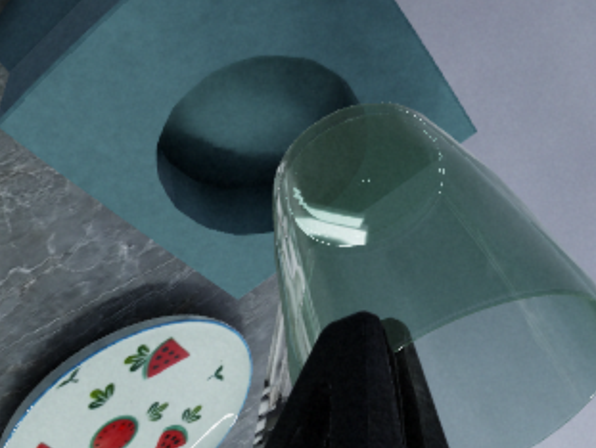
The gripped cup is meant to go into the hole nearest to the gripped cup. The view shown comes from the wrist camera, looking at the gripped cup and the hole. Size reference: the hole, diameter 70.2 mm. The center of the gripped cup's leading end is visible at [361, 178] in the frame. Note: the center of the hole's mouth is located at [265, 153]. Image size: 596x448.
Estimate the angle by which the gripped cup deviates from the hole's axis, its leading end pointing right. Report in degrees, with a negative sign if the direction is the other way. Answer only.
1

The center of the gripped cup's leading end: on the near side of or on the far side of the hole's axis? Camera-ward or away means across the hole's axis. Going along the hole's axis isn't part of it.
Far side

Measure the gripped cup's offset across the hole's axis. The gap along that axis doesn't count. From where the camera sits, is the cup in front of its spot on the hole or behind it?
behind
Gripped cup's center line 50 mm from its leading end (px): [414, 285]
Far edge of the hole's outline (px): [301, 223]
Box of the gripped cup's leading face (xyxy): [272, 100, 444, 244]
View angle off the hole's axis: 36°
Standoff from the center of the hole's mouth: 10.8 mm
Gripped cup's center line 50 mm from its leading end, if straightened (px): [417, 285]
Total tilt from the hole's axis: 1°
